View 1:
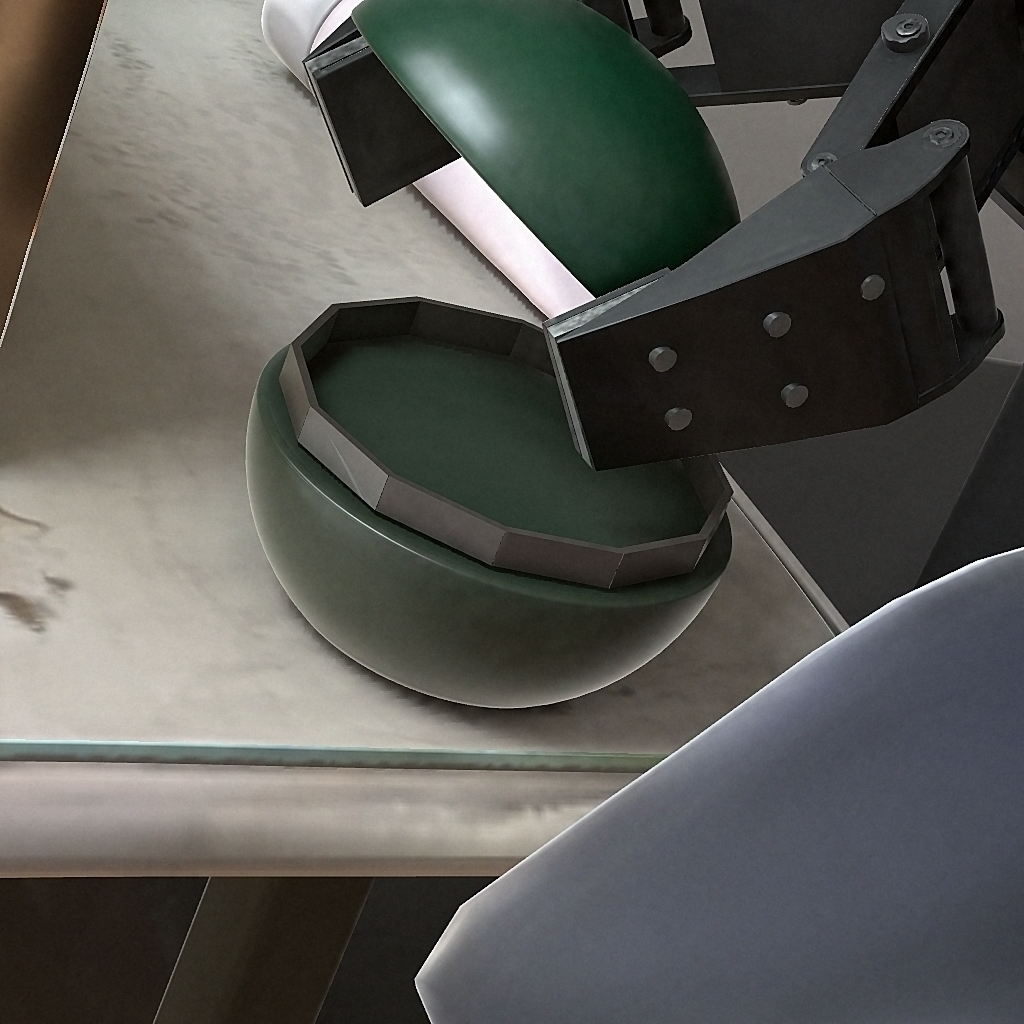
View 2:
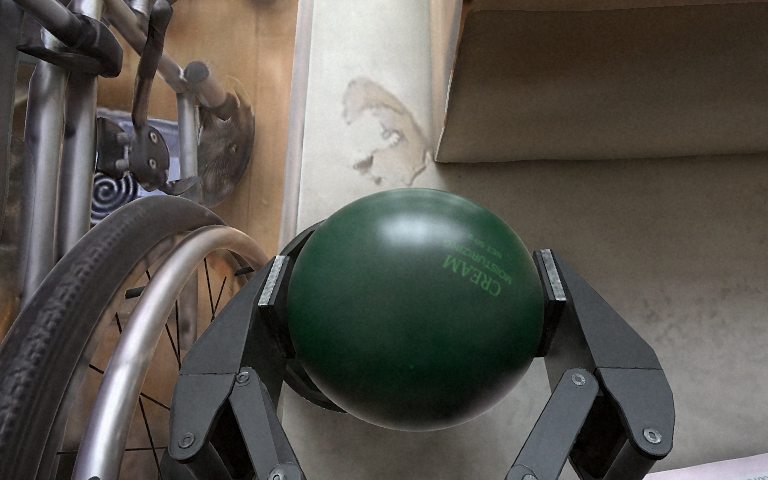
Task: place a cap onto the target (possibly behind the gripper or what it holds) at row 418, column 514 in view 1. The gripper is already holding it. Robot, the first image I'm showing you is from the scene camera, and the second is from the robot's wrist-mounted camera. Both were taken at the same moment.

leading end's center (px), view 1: (521, 200)
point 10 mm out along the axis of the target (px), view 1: (537, 361)
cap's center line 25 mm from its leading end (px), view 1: (643, 86)
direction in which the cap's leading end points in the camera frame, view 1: [-0.73, 0.67, 0.14]
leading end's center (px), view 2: (412, 309)
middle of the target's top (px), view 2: (354, 308)
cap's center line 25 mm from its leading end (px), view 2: (411, 356)
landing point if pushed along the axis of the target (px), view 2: (412, 312)
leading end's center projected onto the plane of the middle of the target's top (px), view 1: (465, 345)
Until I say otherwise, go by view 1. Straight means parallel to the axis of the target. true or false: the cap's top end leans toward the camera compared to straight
false
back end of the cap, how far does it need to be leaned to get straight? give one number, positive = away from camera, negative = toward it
-18°
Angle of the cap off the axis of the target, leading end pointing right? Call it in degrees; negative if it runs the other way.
-26
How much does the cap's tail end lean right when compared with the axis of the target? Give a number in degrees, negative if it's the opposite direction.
26
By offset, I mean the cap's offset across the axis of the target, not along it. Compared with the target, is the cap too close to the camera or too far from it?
Too far
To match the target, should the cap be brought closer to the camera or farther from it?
Closer
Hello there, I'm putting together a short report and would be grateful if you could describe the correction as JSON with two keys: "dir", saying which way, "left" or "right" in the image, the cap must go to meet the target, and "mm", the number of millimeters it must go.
{"dir": "right", "mm": 11.1}
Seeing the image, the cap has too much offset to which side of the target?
The left
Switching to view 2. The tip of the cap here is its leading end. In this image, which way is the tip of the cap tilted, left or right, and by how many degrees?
Right, 2 degrees
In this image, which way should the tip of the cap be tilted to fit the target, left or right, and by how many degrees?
Left, 2 degrees
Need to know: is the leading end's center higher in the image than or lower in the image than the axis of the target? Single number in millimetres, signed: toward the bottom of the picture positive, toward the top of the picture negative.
1.6
